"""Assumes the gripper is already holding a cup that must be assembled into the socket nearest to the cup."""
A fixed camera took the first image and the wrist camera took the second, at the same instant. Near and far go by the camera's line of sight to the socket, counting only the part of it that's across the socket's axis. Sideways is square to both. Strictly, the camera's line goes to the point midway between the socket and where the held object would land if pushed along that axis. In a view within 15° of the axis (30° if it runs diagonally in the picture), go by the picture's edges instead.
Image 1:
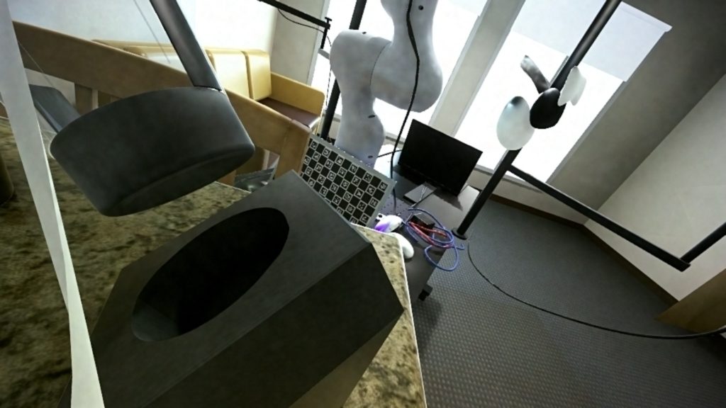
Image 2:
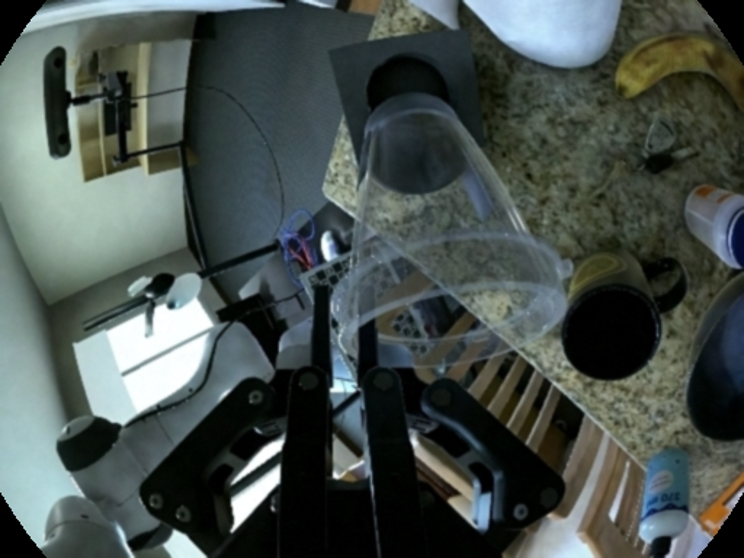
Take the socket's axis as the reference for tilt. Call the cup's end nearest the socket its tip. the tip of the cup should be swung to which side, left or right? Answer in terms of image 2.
right
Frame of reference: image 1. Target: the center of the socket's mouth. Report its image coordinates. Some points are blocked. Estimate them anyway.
(214, 259)
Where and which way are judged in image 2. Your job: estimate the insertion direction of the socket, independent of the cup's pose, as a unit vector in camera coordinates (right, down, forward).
[0.01, -0.59, 0.81]
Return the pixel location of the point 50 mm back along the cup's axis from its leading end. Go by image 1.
(129, 90)
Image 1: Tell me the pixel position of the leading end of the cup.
(191, 182)
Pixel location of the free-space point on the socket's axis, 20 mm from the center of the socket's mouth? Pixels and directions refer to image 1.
(184, 230)
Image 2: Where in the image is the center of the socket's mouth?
(412, 95)
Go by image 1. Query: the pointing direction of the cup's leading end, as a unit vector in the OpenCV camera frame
[0.47, 0.86, 0.18]
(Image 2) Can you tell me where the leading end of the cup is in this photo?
(412, 134)
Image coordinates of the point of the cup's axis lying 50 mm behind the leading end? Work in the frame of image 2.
(423, 174)
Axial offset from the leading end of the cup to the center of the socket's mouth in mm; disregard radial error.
29.9 mm
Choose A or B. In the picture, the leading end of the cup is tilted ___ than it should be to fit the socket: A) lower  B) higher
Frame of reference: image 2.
B
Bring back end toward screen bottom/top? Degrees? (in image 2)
Toward screen top, 23°
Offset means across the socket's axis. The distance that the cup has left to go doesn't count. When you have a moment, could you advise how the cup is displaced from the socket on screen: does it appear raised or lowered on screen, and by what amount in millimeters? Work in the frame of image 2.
Lowered, 29.9 mm
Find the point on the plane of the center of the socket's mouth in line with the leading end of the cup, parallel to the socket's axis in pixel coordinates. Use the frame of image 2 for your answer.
(408, 129)
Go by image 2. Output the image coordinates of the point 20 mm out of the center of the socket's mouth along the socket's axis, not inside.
(415, 95)
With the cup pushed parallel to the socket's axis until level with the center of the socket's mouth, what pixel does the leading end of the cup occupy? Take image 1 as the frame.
(228, 224)
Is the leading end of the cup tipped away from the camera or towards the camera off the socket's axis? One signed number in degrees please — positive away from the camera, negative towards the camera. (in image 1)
-22
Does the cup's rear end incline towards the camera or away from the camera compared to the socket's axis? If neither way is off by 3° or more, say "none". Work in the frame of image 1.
Away
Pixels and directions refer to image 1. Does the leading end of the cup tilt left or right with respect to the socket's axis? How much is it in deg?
Left, 8°
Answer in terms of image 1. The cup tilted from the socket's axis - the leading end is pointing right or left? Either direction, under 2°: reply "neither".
Left
